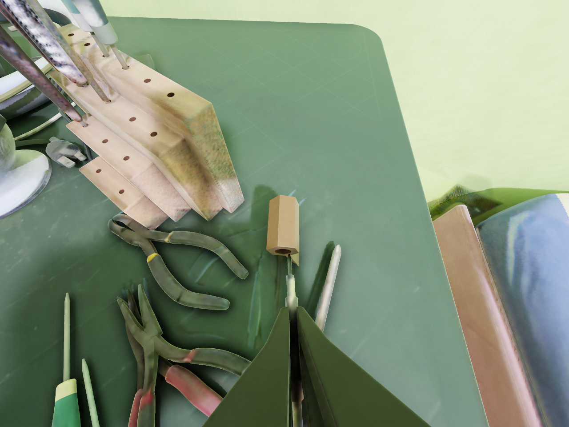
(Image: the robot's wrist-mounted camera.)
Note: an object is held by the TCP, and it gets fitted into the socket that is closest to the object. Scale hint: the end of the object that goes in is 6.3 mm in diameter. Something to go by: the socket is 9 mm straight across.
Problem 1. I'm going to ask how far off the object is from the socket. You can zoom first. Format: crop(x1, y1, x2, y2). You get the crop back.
crop(220, 240, 320, 340)
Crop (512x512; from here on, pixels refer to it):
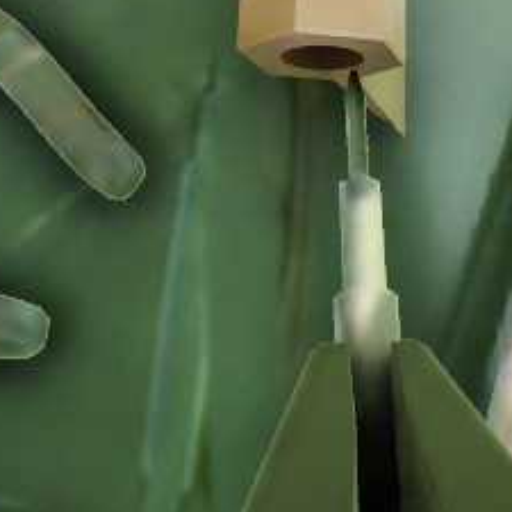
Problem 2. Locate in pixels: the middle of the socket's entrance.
[322, 58]
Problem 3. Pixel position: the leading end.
[353, 70]
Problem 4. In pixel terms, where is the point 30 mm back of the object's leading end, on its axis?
[368, 373]
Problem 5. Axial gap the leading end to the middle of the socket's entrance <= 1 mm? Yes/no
Yes
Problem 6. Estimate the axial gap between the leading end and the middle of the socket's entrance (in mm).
0.4 mm
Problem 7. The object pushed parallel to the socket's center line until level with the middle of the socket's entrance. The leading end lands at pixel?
[353, 67]
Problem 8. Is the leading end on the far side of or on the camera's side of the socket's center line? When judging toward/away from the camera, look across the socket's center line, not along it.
Far side
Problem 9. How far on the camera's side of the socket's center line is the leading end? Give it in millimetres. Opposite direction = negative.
-3.1
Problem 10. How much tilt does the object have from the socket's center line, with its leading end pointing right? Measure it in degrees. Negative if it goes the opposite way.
-3.7
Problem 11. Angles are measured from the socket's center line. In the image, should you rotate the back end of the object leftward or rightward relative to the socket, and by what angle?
Leftward, 3.7°
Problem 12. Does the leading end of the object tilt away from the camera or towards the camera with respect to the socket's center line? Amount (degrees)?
Away, 1.5°
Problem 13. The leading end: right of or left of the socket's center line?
Right
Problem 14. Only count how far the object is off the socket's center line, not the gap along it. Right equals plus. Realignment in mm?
-3.4 mm
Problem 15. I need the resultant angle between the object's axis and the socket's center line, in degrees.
4.0°
